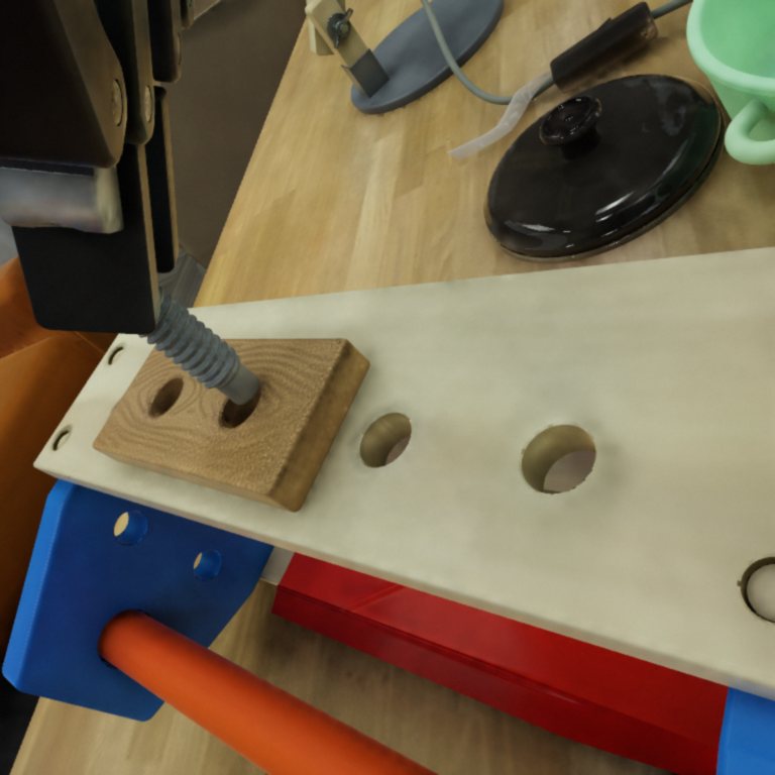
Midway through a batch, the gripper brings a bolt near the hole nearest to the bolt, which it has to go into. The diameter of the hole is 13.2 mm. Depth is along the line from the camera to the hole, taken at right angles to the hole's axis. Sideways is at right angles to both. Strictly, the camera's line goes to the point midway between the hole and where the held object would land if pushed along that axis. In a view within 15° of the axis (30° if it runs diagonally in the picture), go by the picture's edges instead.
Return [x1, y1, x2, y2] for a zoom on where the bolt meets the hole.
[150, 320, 310, 480]
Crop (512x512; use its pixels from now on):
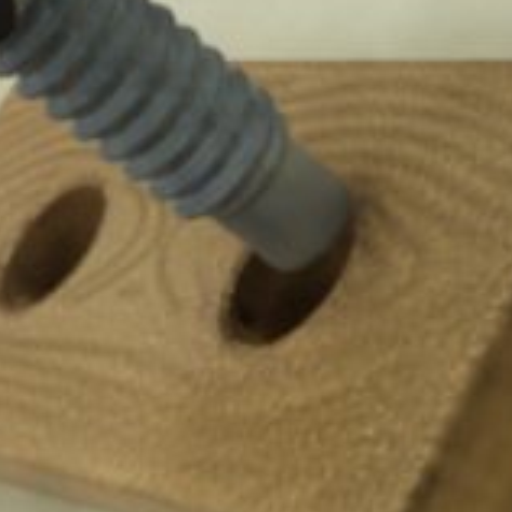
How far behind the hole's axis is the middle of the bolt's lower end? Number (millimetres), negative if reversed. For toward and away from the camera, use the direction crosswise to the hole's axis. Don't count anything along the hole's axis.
-1.0
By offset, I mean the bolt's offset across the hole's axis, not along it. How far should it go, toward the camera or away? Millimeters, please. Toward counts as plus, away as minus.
-1.0 mm
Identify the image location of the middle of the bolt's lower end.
(316, 229)
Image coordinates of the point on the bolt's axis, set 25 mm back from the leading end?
(62, 25)
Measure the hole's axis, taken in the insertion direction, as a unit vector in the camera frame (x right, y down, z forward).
[0.56, 0.53, 0.64]
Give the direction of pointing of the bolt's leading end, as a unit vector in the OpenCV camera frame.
[0.58, 0.57, 0.58]
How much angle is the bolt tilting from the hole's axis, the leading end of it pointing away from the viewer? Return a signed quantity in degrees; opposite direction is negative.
-4
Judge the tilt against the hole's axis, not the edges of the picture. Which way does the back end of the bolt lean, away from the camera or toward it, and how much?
Away from the camera, 4 degrees.
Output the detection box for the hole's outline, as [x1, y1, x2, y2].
[223, 197, 351, 343]
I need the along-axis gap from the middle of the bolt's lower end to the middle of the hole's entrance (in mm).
0.7 mm
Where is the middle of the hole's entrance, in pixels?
(286, 269)
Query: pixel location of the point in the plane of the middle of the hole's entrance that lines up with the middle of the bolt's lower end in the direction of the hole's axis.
(322, 234)
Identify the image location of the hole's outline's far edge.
(252, 243)
